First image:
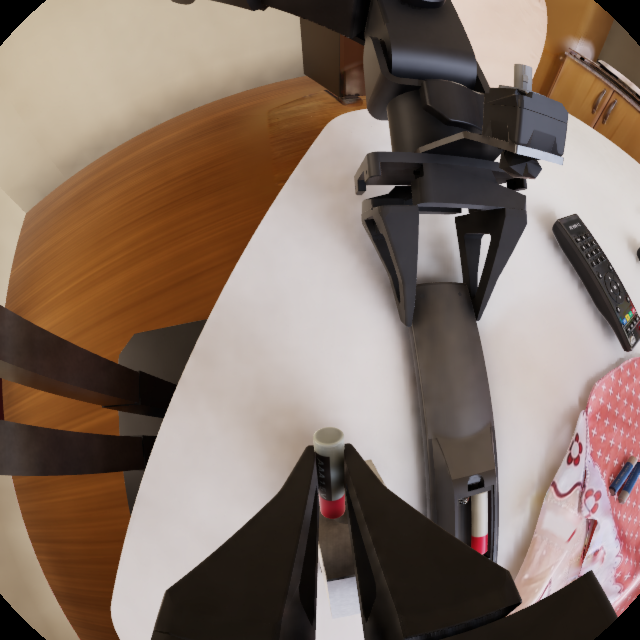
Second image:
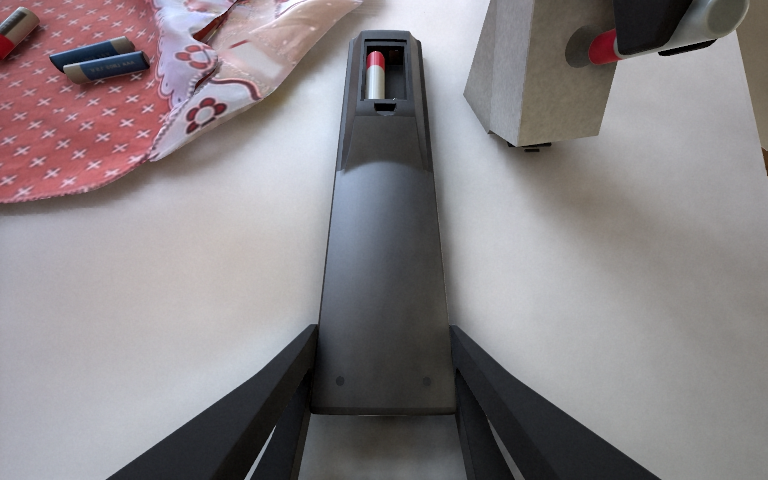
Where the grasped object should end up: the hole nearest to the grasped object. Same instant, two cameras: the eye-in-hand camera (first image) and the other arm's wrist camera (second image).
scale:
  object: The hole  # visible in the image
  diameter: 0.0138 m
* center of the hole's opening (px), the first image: (347, 512)
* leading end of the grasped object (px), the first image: (332, 511)
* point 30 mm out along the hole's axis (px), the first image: (345, 457)
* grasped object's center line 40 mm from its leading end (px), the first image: (329, 444)
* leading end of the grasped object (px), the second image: (599, 49)
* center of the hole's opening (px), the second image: (584, 46)
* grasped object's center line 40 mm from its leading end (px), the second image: (709, 17)
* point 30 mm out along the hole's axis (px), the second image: (646, 42)
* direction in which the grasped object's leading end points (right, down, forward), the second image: [0.01, -0.41, 0.91]
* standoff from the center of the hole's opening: 0 mm
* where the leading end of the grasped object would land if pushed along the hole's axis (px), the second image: (599, 49)
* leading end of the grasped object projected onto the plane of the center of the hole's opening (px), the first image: (332, 511)
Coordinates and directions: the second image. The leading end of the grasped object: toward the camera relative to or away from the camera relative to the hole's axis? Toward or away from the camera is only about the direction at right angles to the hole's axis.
away
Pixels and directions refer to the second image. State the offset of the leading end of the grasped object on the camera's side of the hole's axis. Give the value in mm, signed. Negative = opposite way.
-6
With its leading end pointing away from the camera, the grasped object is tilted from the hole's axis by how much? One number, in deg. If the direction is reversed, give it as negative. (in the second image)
1
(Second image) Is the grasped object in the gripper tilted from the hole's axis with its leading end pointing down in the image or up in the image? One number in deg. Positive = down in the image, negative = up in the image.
8
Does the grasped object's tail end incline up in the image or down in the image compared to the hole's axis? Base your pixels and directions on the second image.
up
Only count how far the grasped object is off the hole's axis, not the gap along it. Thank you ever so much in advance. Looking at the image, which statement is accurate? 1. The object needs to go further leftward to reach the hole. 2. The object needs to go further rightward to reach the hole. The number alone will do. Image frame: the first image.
2
